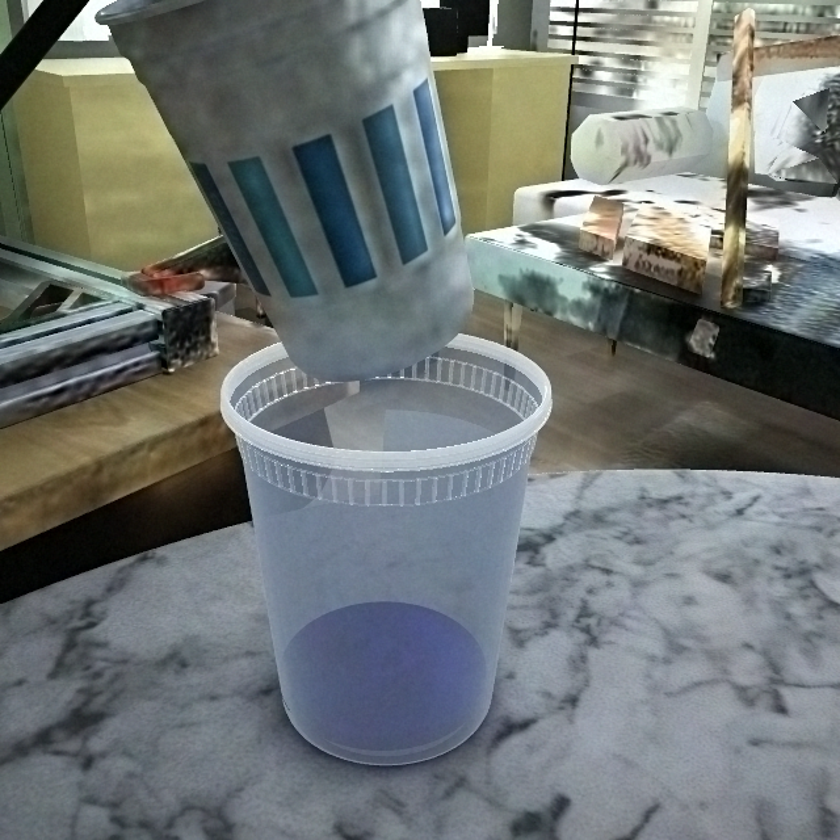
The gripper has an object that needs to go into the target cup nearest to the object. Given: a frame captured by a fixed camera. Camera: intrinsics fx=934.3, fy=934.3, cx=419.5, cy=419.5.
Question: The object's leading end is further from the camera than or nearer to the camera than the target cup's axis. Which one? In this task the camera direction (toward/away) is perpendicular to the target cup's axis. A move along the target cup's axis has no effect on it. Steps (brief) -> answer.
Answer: Leading end at (383, 332), target cup at (386, 381)
Gap along the axis ≈ 16.1 mm
Pushed straight in, it lands at (383, 375)
Its miss has a component of 6.3 px further from the camera
Scale that way ≈ 1.07 px/mm
Offset = 6.3 / 1.07 = 5.9 mm
=> further

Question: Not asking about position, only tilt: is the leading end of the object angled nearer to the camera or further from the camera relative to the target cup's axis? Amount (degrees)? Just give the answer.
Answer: 7° further

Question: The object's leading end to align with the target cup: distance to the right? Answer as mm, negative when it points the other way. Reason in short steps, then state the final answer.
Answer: Leading end at (383, 332), target cup at (386, 381)
Gap along the axis ≈ 16.1 mm
Pushed straight in, it lands at (383, 375)
Its miss has a component of 3.3 px to the left
Scale that way ≈ 2.81 px/mm
Offset = 3.3 / 2.81 = 1.2 mm
=> 1.2

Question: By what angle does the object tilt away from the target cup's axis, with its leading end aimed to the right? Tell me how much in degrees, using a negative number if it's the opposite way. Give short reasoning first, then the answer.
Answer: Leading end at (383, 332)
50 mm back along its center line: (338, 200)
If it were straight, that would be at (384, 189)
The difference has a component of 45.1 px to the left
At about 3.06 px/mm, that's 45.1 / 3.06 = 14.7 mm
Its back end leans asin(14.7 / 50) = 17° that way, so its leading end points to the right
=> 17
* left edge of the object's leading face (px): (295, 356)
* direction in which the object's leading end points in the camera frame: [0.27, 0.81, 0.51]
